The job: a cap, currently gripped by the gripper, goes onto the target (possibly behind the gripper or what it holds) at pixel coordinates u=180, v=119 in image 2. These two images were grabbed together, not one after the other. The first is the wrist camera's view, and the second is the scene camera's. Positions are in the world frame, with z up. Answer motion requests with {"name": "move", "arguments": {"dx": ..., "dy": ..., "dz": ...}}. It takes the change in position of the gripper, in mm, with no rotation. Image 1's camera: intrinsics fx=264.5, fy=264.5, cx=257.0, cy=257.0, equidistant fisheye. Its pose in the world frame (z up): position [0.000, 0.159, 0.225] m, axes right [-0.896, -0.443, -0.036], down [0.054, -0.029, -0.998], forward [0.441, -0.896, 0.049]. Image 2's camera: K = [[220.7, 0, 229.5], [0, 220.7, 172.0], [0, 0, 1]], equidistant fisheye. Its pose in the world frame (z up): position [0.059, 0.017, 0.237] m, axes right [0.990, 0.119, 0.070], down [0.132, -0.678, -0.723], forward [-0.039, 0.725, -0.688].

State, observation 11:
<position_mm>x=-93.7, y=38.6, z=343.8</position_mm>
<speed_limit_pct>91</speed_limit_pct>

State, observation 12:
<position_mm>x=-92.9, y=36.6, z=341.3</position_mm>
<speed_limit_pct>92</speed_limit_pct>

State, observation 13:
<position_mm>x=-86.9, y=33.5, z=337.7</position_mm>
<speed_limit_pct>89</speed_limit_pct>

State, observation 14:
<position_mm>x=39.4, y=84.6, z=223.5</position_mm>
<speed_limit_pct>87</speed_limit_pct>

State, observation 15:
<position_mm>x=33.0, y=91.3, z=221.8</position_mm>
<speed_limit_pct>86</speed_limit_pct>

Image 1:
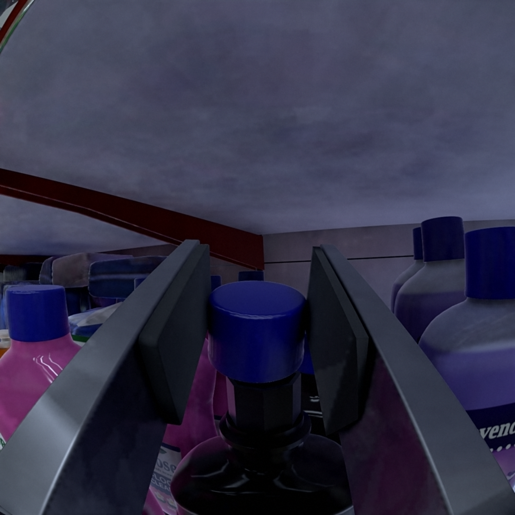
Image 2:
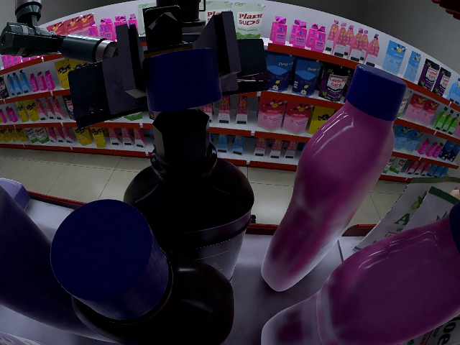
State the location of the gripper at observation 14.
x=39.4, y=84.6, z=223.5

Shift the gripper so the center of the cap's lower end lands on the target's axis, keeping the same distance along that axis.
{"name": "move", "arguments": {"dx": -1.7, "dy": -1.3, "dz": 0.0}}
